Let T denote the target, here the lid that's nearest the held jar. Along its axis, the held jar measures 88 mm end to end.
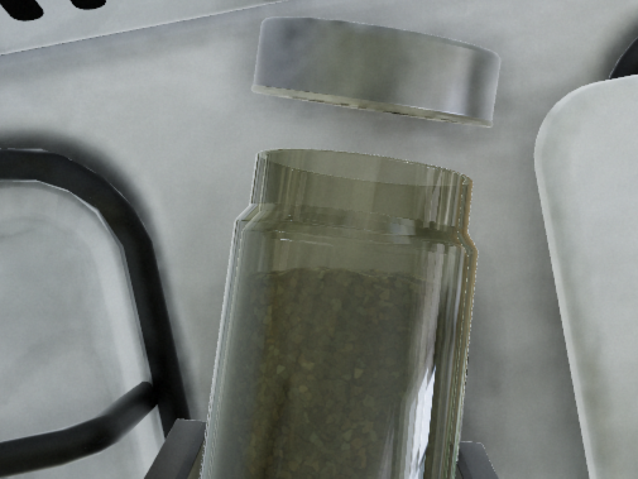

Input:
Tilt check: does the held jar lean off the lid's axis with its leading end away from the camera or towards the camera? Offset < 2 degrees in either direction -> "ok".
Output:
Away
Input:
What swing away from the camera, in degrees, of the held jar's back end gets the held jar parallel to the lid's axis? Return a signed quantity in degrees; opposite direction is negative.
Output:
10.6
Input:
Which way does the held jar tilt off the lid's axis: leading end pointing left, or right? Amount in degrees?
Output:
Left, 1.1 degrees
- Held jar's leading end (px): (365, 167)
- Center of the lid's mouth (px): (371, 108)
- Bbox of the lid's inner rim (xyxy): [263, 92, 480, 124]
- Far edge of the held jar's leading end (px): (363, 180)
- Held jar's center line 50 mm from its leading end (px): (332, 442)
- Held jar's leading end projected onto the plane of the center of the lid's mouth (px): (373, 108)
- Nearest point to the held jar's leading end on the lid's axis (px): (363, 166)
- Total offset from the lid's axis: 2.8 mm
